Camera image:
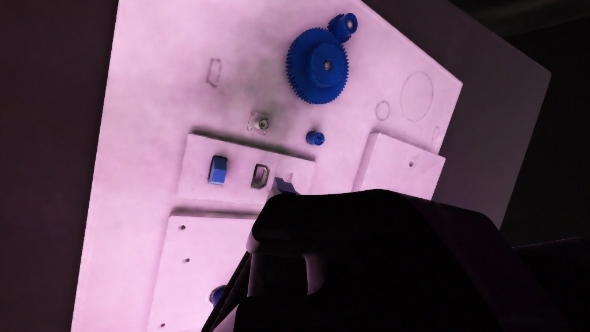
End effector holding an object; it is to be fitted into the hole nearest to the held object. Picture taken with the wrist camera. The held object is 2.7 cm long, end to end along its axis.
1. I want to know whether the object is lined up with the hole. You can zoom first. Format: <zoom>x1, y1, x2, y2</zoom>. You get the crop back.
<zoom>220, 110, 320, 210</zoom>
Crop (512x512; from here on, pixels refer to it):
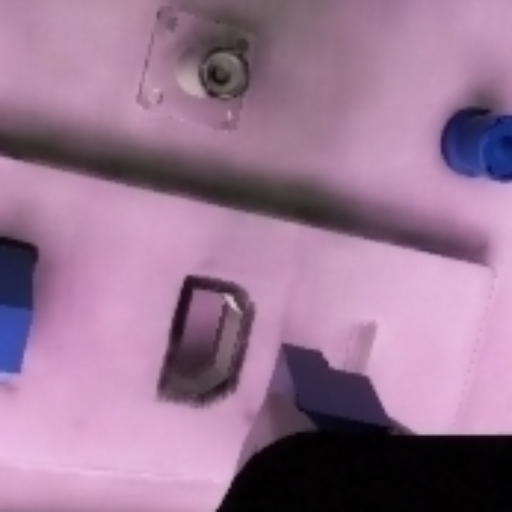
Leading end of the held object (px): (295,403)
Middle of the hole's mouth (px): (209,343)
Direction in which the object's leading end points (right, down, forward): [-0.21, -0.31, 0.93]
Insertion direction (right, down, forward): [-0.43, -0.22, 0.87]
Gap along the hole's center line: 35.4 mm
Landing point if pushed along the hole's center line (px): (223,337)

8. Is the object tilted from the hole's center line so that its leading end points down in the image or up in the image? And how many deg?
Up, 4 degrees

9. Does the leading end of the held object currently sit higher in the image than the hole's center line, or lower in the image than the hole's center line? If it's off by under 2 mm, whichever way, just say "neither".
neither

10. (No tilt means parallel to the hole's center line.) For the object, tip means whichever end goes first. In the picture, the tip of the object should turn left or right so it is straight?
left

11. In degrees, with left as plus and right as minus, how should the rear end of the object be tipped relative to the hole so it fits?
-14°
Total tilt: 14 degrees
